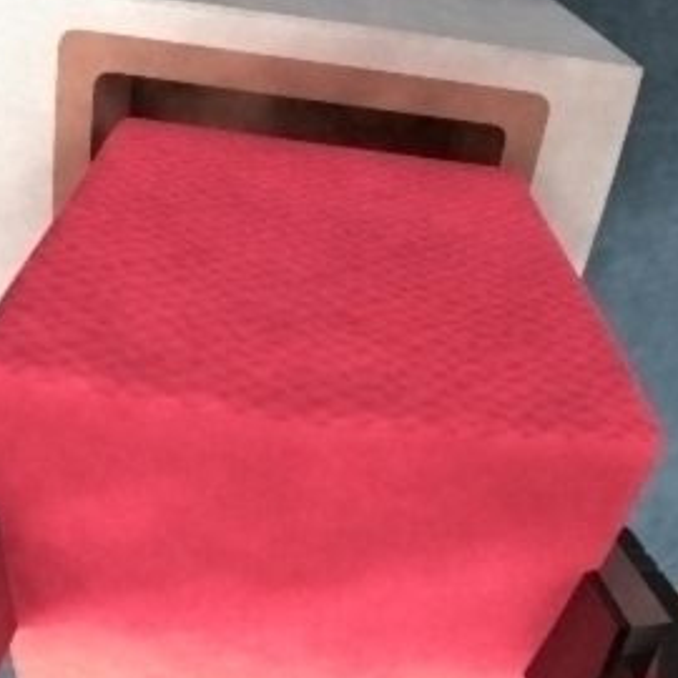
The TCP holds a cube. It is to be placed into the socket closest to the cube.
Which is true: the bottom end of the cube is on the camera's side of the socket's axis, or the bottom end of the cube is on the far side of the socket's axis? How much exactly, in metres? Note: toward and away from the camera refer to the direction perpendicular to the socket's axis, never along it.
far side, 0.0059 m

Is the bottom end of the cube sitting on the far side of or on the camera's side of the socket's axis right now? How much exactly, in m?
far side, 0.0059 m

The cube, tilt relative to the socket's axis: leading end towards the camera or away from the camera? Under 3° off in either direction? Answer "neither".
neither

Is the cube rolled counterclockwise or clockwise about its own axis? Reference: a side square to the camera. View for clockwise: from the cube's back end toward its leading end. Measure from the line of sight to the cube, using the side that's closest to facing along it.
clockwise
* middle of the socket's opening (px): (277, 280)
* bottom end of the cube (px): (296, 312)
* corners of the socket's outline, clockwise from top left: (93, 69), (510, 125), (423, 436), (84, 396)
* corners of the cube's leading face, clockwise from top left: (121, 112), (522, 167), (436, 459), (109, 420)
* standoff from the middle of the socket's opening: 0.0017 m
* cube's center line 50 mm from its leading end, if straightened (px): (295, 517)
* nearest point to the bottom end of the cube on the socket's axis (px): (277, 285)
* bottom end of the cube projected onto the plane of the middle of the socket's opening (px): (296, 307)
